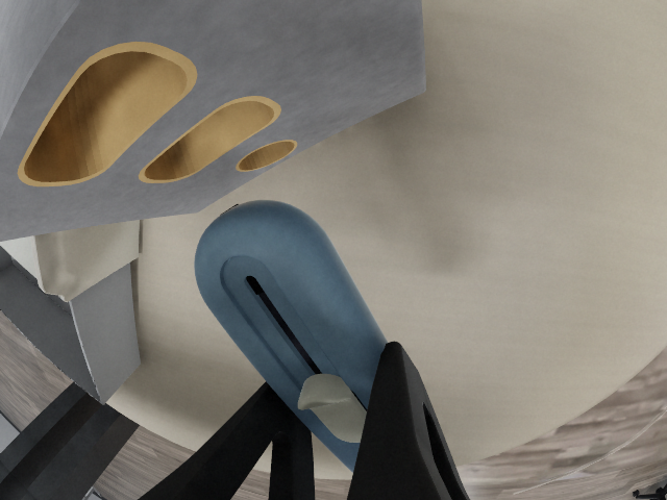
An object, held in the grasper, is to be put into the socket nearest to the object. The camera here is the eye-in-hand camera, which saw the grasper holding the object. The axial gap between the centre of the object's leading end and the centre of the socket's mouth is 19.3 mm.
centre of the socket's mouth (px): [206, 144]
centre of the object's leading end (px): [225, 210]
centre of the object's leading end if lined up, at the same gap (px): [234, 216]
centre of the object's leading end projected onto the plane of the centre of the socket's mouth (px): [195, 129]
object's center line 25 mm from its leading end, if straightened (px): [276, 326]
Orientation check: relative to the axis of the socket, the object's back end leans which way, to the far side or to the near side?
far side
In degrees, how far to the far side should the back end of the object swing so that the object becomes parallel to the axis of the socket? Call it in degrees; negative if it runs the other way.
-12
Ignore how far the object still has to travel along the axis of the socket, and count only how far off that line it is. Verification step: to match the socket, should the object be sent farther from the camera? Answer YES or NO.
YES
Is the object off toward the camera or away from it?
toward
